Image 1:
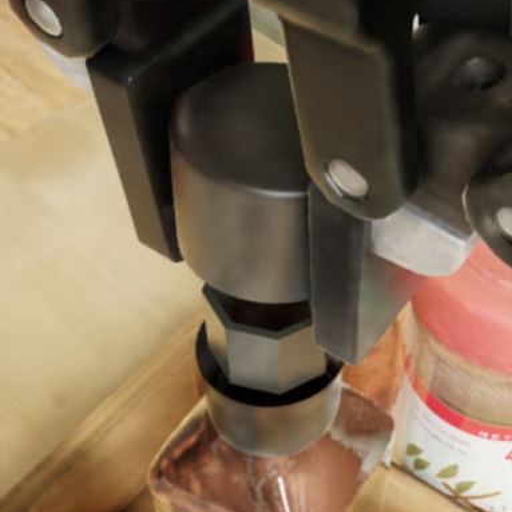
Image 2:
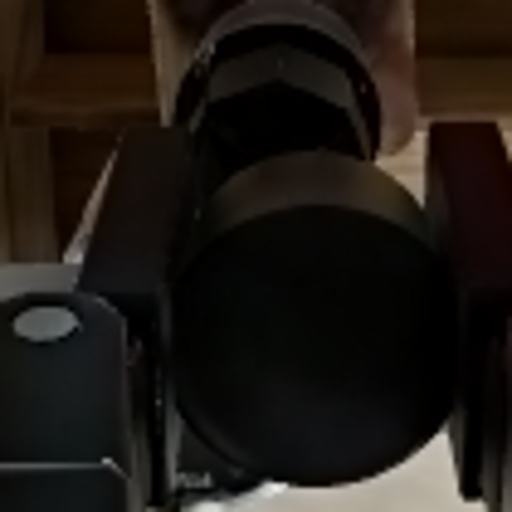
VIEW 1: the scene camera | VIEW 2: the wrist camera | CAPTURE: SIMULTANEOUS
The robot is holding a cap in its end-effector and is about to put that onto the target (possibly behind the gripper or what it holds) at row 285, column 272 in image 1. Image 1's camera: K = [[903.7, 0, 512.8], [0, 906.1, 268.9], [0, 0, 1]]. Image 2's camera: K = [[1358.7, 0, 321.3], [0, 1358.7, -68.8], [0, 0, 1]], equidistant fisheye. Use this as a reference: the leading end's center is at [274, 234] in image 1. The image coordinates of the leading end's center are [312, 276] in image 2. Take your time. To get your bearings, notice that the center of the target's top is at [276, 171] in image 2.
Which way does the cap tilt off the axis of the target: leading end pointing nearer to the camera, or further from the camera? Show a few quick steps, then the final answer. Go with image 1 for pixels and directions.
If it were straight, the cap would be seen about 42° from end-on
It's seen about 45° from end-on
Its tail end leans 45 - 42 = 3° further from the camera, so its leading end points nearer to the camera
Final answer: nearer
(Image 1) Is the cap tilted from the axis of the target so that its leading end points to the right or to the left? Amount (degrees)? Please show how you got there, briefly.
Leading end at [274, 234]
20 mm back along its center line: [281, 121]
If it were straight, that would be at [271, 128]
The difference has a component of 10.3 px to the right
At about 8.22 px/mm, that's 10.3 / 8.22 = 1.3 mm
Its tail end leans asin(1.3 / 20) = 4° that way, so its leading end points to the left
Final answer: left, 4 deg
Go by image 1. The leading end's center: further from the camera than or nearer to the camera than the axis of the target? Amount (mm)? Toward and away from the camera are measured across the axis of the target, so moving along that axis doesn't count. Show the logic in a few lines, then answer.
Image 1: leading end at [274, 234], target at [272, 285]
Image 2: leading end at [312, 276], target at [276, 171]
Let g be the gap along the axis, d the offset away from image 1's camera, and s the offset to the right in image 1
s ≈ 0.5 mm
In image 1 it looks 7.2 mm out along the axis: 0.62 g + 0.78 d = 7.2
In image 2 it looks 10.3 mm out along the axis: 0.35 g - 0.68 d - 0.65 s = 10.3
Solving: g = 19.0 mm, d = -5.9 mm
Final answer: nearer, 5.9 mm
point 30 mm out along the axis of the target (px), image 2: [267, 286]
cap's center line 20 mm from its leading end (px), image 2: [314, 355]
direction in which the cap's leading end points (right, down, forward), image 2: [-0.01, -0.10, 1.00]
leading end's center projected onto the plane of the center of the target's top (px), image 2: [312, 205]
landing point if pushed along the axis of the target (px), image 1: [277, 314]
